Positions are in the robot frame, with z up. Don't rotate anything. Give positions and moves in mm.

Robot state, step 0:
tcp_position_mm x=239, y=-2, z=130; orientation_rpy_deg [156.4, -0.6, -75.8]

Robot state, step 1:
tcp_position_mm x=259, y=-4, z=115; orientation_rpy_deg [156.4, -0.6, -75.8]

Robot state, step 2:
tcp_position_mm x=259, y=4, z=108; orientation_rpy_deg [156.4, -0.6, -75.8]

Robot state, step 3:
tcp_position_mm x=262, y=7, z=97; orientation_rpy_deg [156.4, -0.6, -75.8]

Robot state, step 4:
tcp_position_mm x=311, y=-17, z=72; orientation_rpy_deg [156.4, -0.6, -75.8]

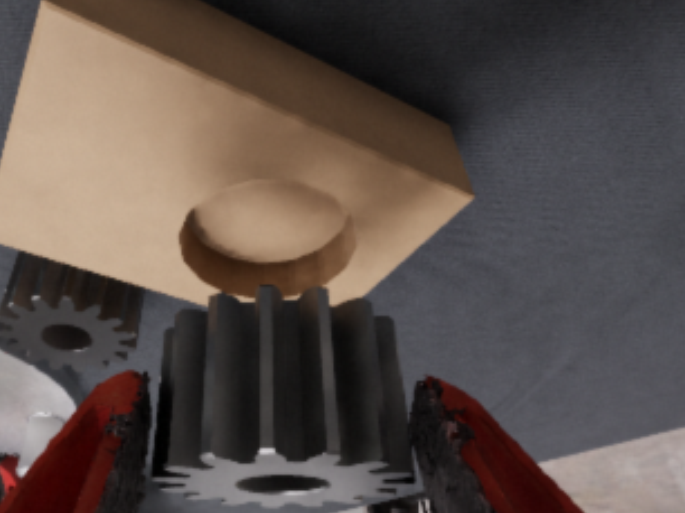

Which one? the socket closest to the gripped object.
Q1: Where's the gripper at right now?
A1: x=311, y=-17, z=72

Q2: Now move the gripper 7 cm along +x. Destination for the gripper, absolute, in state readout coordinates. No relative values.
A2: x=381, y=-17, z=72

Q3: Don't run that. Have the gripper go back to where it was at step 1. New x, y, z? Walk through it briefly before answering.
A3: Now at x=311, y=-17, z=72
Move by x=-52, y=13, z=43
x: 311 - 52 = 259
y: -17 + 13 = -4
z: 72 + 43 = 115
Answer: x=259, y=-4, z=115

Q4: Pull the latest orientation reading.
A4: [156.4, -0.6, -75.8]

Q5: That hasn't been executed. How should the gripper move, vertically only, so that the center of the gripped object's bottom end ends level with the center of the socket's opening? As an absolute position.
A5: x=311, y=-17, z=35
